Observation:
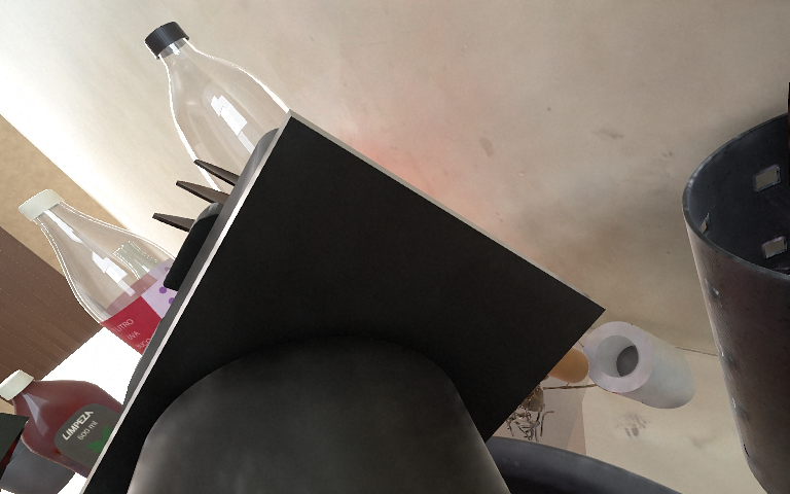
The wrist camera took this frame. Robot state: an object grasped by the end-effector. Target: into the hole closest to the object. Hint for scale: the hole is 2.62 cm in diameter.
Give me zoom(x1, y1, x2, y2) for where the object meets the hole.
zoom(480, 290, 650, 460)
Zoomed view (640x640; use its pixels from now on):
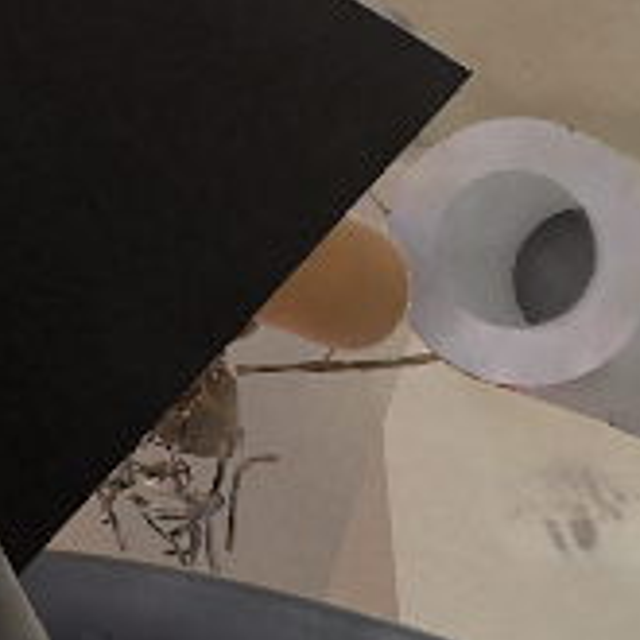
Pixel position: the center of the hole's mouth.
(511, 247)
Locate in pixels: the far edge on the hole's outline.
(437, 220)
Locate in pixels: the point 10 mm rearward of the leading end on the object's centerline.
(321, 273)
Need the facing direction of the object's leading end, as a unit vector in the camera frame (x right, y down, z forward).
[0.80, 0.40, 0.45]
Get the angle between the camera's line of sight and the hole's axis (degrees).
28.0
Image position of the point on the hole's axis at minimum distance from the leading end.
(463, 227)
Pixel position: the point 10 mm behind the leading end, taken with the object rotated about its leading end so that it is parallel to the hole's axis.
(323, 276)
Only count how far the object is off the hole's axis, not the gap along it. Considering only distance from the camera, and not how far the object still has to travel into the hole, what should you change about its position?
Move it closer to the camera
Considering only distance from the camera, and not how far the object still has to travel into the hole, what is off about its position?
It is too far from the camera
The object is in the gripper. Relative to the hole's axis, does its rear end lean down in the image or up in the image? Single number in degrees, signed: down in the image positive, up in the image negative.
-2.4
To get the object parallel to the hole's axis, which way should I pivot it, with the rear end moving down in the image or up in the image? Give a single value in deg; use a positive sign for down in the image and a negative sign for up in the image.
2.4
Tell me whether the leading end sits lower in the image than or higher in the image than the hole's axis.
Lower
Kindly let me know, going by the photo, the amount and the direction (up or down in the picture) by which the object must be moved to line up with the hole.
Up, 15.9 mm
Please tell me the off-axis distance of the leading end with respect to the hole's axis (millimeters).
20.7
